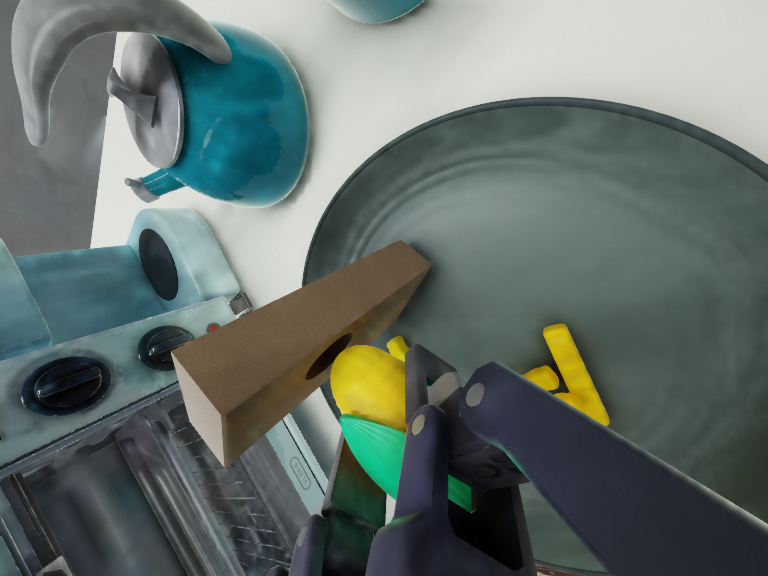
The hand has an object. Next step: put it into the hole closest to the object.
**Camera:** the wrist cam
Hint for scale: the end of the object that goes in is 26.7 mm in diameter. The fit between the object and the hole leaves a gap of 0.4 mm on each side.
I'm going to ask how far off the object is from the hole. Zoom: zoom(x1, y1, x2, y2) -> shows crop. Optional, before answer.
zoom(280, 280, 440, 440)
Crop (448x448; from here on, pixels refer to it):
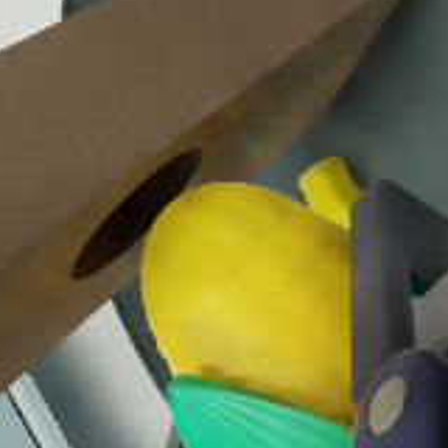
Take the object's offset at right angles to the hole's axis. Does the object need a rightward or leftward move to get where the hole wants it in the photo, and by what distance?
Leftward, 3 mm
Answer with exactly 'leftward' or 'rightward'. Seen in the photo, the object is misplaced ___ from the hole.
rightward
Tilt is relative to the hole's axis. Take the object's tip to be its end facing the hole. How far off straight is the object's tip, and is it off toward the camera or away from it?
3°, away from the camera
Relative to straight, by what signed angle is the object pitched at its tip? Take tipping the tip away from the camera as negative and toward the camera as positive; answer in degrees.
-3°
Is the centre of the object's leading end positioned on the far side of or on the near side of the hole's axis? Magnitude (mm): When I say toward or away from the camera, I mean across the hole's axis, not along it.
Near side, 2 mm
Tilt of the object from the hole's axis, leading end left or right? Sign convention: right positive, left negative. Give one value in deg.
1
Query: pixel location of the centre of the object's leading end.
[167, 209]
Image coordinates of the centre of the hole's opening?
[140, 213]
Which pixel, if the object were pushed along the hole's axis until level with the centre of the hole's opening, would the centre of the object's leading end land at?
[154, 195]
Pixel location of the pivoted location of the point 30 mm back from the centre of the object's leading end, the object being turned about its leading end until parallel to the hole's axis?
[310, 350]
